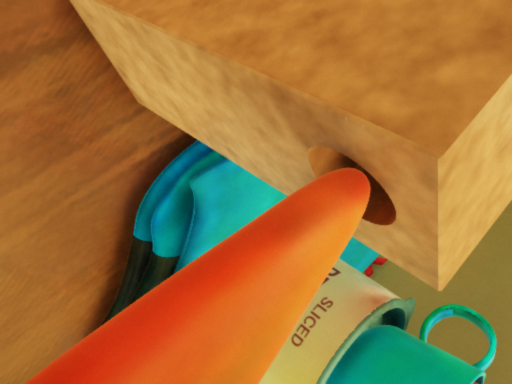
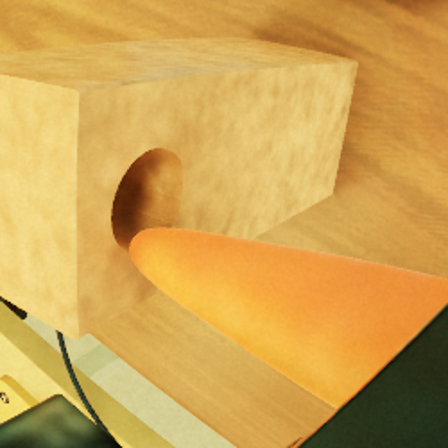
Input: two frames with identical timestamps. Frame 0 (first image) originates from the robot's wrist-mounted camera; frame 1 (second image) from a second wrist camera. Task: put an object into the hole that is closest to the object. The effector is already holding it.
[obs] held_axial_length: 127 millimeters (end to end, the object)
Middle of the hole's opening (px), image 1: (349, 186)
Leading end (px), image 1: (362, 174)
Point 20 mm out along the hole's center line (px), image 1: (272, 272)
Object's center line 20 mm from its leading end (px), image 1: (274, 263)
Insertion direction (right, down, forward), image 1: [0.67, -0.70, 0.25]
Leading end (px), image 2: (133, 243)
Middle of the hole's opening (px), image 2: (150, 202)
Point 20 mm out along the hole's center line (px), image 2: (249, 238)
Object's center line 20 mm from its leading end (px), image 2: (234, 284)
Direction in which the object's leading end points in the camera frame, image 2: [-0.88, -0.36, 0.31]
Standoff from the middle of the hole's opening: 0 mm
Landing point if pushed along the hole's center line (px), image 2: (133, 243)
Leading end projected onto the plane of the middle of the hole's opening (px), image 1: (362, 174)
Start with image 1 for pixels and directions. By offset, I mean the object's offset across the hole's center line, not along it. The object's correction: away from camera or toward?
Away from the camera.
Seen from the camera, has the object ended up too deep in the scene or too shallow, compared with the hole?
Too shallow
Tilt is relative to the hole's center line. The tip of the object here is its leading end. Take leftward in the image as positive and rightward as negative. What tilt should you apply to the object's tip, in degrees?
3°
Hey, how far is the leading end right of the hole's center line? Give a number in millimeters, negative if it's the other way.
0
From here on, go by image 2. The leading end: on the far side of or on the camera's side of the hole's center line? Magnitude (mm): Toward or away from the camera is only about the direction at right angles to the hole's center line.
0 mm
